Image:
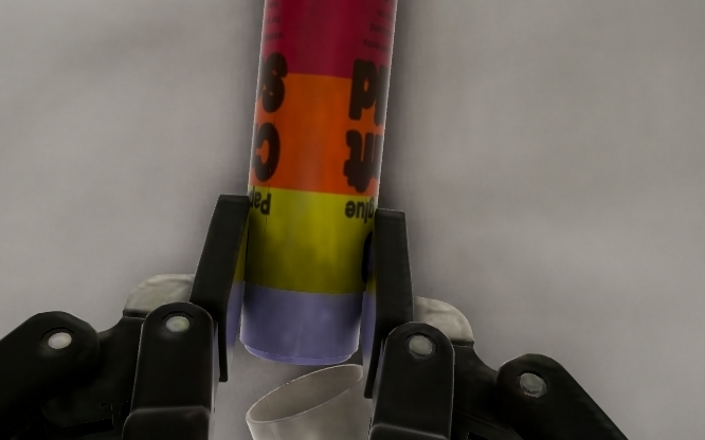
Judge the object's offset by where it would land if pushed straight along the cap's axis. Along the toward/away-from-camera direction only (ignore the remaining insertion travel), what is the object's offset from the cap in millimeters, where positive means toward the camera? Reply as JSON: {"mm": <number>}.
{"mm": -1.4}

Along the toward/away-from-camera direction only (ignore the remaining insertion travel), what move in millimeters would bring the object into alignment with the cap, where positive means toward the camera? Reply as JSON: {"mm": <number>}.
{"mm": 1.4}

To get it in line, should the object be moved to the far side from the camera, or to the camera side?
To the camera side, 1.4 mm.

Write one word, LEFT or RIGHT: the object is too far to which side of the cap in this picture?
RIGHT

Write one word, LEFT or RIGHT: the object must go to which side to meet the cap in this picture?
LEFT

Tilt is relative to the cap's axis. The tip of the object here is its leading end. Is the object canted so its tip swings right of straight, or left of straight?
Left
